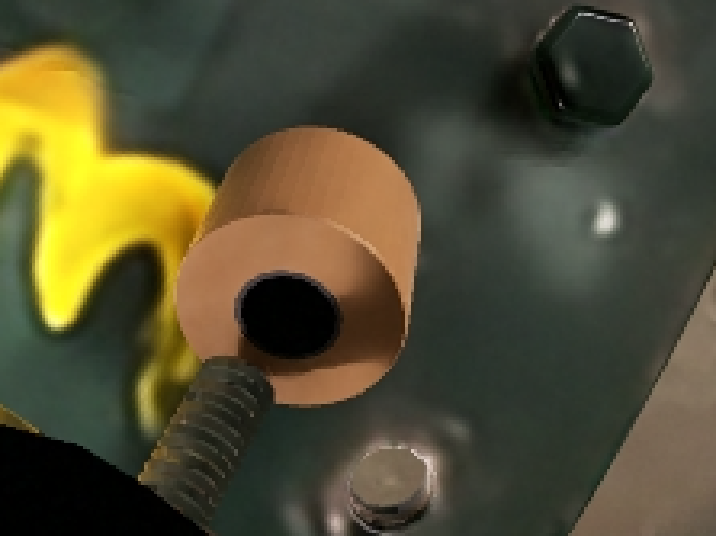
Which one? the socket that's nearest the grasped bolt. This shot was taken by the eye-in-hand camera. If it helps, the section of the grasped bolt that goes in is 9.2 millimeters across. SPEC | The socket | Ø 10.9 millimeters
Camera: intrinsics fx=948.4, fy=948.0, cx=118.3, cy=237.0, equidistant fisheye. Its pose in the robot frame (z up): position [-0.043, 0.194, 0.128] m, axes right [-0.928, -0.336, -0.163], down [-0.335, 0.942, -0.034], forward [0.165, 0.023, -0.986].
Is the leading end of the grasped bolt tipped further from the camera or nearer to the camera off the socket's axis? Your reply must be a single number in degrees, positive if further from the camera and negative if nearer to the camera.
-19
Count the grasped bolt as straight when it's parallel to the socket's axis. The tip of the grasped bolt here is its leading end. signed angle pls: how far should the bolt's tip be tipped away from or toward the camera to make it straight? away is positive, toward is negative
+19°
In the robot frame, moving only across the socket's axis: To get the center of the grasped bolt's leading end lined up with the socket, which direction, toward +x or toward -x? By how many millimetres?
-x, 3 mm
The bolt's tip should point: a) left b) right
a
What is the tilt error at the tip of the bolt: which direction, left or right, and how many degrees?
Right, 7°
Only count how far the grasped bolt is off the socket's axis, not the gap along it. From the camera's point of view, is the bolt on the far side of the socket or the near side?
The far side
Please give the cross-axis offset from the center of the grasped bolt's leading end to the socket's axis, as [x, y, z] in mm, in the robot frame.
[-2.6, -6.1, 4.3]
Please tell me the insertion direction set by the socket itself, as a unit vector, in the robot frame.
[0.00, -0.58, -0.81]
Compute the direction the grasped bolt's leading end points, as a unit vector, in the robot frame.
[-0.12, -0.81, -0.58]
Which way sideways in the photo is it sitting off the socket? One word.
left
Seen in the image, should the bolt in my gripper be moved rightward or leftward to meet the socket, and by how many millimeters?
Rightward, 3 mm
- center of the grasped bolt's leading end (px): (240, 377)
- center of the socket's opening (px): (287, 316)
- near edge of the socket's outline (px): (300, 279)
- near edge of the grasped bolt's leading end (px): (245, 357)
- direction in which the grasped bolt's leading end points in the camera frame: [0.47, -0.70, 0.53]
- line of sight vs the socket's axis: 38 deg
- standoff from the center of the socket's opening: 4 mm
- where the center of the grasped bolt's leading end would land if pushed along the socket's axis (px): (248, 355)
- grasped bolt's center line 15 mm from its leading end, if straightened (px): (206, 468)
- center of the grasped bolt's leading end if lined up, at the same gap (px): (280, 338)
